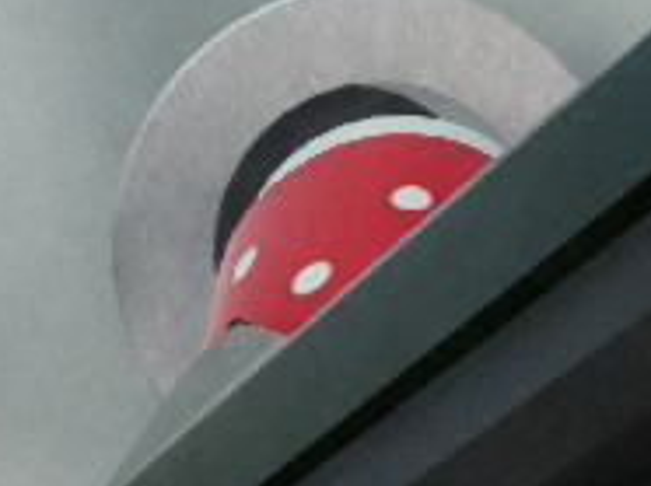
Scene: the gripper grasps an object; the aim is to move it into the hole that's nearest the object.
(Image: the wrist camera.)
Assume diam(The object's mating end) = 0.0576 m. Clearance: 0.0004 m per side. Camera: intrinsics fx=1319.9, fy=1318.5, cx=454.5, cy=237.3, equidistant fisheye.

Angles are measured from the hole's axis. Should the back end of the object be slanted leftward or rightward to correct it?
It should be slanted rightward.
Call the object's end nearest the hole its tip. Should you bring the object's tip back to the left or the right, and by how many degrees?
The left, 9°
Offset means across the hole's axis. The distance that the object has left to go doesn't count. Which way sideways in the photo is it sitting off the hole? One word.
right
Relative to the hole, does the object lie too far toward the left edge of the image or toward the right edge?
It lies too far toward the right edge.
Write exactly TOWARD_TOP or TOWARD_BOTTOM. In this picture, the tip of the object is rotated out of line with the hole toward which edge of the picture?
TOWARD_TOP
